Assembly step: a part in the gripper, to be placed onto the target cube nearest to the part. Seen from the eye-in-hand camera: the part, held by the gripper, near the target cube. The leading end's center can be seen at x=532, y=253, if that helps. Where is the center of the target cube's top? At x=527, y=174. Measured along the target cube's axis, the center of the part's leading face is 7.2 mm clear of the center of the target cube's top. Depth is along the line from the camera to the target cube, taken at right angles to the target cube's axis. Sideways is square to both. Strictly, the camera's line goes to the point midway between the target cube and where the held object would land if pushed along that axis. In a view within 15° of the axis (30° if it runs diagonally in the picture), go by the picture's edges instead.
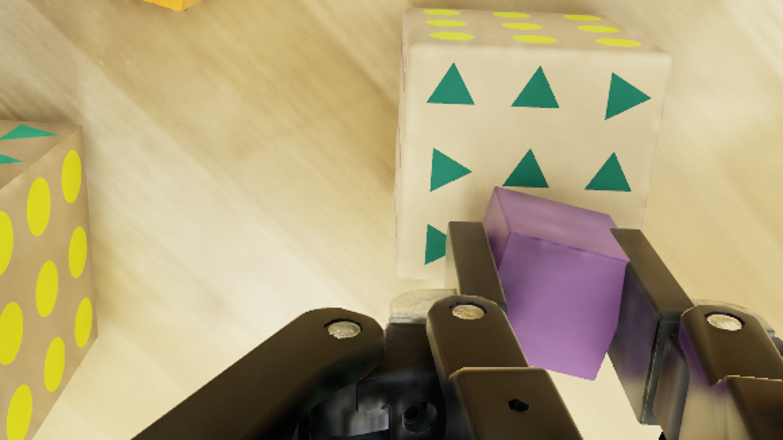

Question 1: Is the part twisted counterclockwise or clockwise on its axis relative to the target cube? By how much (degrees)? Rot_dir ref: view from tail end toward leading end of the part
12.2° clockwise

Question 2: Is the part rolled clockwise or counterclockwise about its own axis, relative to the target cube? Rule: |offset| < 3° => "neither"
clockwise

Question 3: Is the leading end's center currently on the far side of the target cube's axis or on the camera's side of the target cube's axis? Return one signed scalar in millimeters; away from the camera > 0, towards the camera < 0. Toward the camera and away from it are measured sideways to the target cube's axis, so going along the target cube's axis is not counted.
14.5

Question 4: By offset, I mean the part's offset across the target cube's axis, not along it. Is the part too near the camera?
No

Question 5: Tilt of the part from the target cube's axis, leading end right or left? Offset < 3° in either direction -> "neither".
neither

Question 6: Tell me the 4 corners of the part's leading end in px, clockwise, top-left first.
x=494, y=184, x=610, y=214, x=568, y=318, x=458, y=291

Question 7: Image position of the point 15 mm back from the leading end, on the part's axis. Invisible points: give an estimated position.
x=544, y=285

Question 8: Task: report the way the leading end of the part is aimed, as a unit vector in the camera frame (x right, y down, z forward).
[0.05, -0.37, 0.93]

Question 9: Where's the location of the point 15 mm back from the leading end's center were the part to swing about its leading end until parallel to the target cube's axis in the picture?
x=545, y=285

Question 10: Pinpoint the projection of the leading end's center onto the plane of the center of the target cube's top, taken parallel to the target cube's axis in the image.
x=527, y=240

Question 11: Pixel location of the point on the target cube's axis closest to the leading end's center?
x=532, y=185
